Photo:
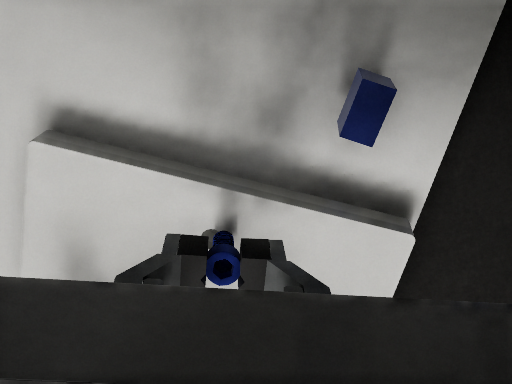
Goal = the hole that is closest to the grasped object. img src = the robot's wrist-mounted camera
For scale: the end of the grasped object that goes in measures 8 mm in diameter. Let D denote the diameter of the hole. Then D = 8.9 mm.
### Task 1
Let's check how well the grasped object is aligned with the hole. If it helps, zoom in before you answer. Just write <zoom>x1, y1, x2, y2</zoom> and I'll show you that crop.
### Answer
<zoom>190, 200, 300, 310</zoom>
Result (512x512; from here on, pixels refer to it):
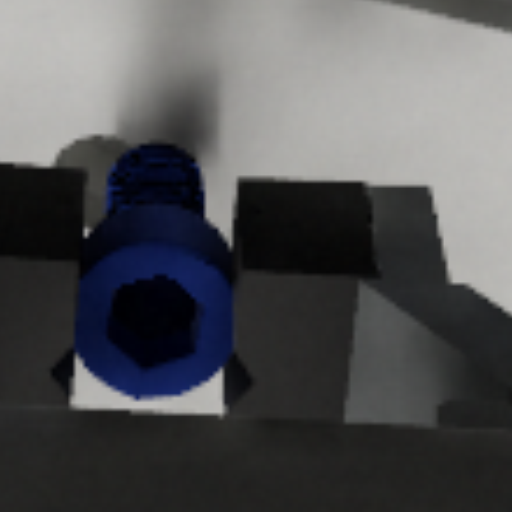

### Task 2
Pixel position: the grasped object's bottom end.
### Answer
(155, 185)

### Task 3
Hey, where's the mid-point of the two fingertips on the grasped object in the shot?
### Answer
(156, 245)

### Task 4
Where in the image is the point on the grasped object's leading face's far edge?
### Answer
(142, 229)

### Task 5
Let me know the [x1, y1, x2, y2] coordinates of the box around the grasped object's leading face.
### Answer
[106, 139, 204, 231]

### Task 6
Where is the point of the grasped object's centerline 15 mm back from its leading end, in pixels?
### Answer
(155, 253)

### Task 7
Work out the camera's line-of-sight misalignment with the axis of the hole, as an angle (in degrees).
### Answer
31

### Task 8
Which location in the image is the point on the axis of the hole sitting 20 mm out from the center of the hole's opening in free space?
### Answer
(60, 310)

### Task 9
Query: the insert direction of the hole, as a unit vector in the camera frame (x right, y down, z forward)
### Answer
[0.09, -0.41, 0.91]

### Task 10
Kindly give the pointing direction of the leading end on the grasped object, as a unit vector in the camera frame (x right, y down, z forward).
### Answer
[-0.05, -0.26, 0.96]

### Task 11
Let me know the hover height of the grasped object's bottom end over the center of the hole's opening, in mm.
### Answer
2.5

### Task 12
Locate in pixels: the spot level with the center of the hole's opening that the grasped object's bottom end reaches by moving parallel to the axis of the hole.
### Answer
(159, 171)

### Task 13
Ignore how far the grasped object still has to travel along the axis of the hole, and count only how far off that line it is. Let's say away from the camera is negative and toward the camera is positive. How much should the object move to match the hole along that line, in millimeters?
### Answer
-2.8 mm

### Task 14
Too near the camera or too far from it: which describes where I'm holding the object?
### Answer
Too near the camera.

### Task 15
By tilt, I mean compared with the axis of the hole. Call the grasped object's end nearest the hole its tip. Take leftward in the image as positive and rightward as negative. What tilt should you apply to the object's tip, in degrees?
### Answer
-5°

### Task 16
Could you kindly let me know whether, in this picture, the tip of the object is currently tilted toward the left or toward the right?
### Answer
The tip is tilted toward the left.

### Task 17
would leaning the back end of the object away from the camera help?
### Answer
yes

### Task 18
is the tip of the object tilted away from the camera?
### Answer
yes
